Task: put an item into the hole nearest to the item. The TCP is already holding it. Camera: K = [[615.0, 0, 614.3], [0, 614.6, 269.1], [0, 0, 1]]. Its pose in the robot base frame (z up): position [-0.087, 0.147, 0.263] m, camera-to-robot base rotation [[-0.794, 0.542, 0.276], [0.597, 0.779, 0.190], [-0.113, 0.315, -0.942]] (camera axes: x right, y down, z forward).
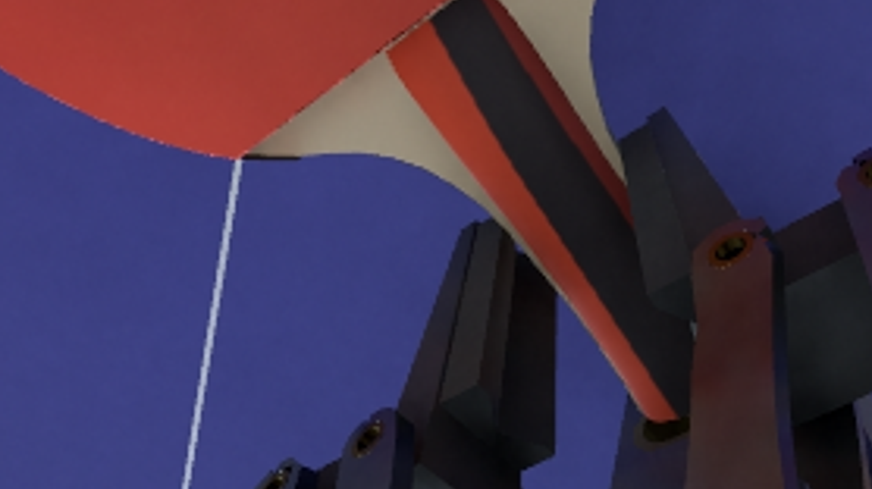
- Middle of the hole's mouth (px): x=700, y=396
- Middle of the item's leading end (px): x=699, y=377
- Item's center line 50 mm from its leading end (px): x=591, y=229
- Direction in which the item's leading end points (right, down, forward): [0.54, 0.73, 0.41]
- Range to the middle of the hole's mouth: 16.5 cm
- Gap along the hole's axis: 4.8 mm
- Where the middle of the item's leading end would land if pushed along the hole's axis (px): x=710, y=391
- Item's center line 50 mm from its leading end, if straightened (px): x=581, y=223
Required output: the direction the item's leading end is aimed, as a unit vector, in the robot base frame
[0.08, 0.97, -0.22]
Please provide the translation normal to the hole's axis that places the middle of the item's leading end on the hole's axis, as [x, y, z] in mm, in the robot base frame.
[3.1, 0.0, -0.5]
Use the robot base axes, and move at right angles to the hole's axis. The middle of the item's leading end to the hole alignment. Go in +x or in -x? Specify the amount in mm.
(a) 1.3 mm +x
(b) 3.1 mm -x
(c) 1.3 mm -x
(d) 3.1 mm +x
d
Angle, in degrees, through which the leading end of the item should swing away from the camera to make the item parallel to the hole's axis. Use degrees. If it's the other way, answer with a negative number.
-13
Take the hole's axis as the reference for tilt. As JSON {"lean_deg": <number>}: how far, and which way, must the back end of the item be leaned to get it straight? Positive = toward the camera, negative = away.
{"lean_deg": -13}
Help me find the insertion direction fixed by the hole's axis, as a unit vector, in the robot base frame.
[0.00, 1.00, 0.00]
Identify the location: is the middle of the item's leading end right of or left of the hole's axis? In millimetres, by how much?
Right, 2.8 mm
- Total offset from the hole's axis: 3.1 mm
